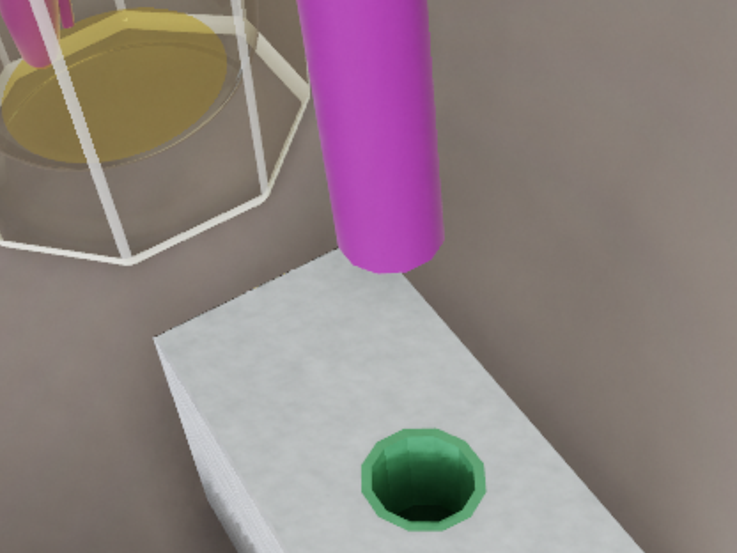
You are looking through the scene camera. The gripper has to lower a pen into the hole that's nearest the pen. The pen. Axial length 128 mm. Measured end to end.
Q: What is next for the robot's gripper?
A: Move the pen 0.7 mm to the right and 4.6 mm toward the viewer. Then guide it straight in.
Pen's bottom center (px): (390, 233)
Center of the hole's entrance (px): (422, 478)
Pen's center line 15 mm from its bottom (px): (374, 99)
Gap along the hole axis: 30.4 mm
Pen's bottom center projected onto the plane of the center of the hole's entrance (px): (410, 438)
